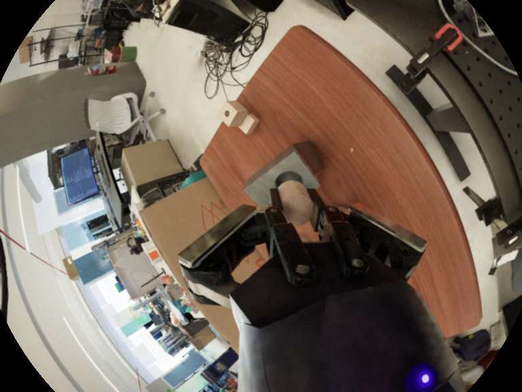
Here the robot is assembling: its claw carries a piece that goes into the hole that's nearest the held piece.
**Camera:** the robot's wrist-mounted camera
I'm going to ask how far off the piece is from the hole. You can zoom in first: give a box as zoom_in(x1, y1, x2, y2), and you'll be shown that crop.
zoom_in(240, 150, 340, 250)
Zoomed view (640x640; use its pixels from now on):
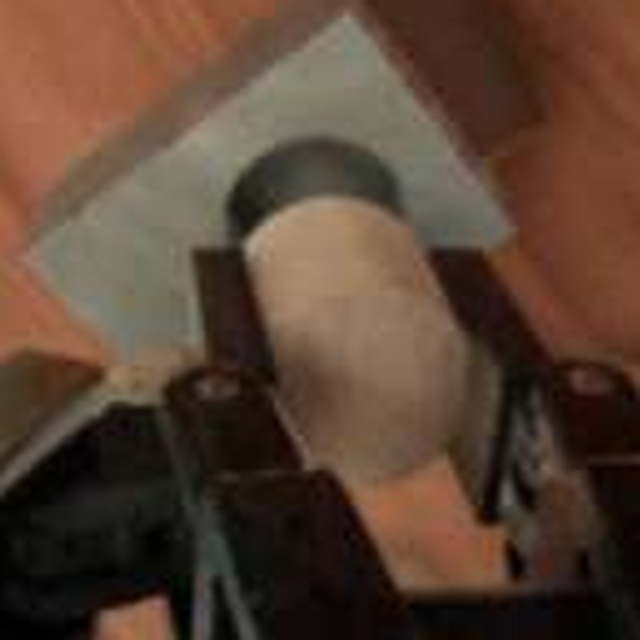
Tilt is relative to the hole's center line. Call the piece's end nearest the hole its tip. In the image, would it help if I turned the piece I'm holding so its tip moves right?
Yes
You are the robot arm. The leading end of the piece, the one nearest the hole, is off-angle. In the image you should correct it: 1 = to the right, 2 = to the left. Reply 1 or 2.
1
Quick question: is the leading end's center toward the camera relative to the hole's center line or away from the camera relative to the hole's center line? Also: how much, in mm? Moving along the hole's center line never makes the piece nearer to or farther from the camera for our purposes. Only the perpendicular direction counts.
away, 0.3 mm
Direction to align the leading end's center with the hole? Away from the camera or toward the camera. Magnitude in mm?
toward, 0.3 mm
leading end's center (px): (328, 289)
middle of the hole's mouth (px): (316, 223)
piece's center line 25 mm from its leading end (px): (358, 373)
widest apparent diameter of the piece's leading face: 200 px
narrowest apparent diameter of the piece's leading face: 178 px
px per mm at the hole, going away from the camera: 5.8
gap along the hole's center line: 23.7 mm
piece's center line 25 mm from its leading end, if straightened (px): (341, 376)
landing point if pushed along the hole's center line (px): (317, 225)
